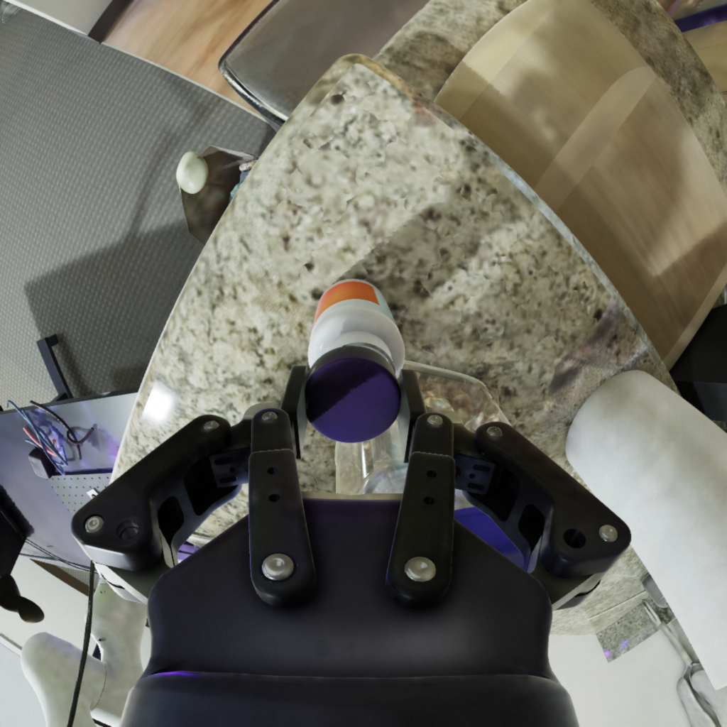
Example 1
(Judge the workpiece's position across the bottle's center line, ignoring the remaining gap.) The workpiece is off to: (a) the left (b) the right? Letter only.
a
